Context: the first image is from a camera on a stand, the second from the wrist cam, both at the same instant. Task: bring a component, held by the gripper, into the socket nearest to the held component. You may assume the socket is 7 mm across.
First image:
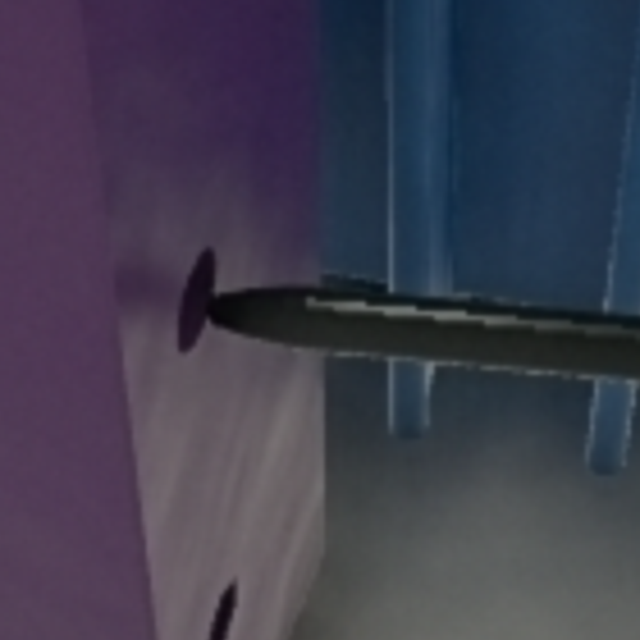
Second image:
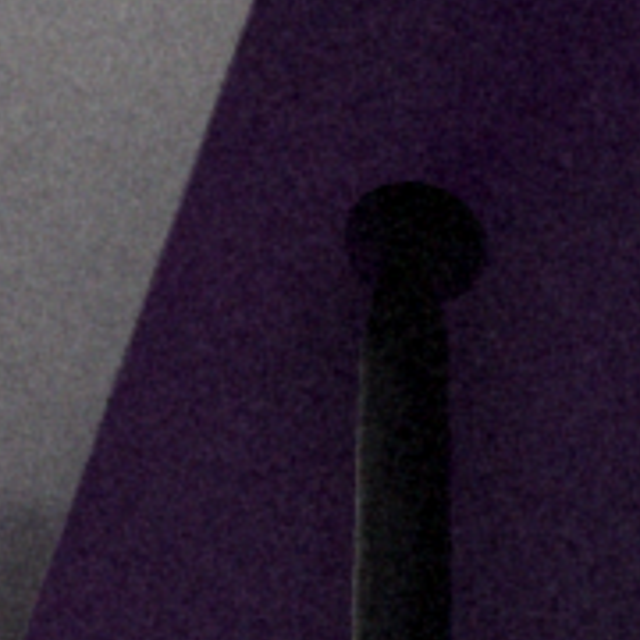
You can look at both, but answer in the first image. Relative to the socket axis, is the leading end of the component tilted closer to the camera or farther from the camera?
Closer
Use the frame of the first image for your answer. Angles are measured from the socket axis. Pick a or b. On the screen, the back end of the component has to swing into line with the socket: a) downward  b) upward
a
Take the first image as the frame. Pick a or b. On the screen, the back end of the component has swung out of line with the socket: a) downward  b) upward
b
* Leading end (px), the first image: (206, 309)
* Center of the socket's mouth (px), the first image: (197, 300)
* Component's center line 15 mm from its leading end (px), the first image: (445, 330)
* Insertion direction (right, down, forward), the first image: [-0.91, -0.26, 0.31]
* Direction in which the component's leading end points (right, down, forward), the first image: [-0.98, -0.10, 0.18]
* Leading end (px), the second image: (405, 256)
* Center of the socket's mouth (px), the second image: (415, 244)
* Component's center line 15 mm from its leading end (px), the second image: (403, 486)
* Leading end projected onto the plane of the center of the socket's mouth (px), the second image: (408, 247)
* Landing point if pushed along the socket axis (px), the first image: (196, 306)
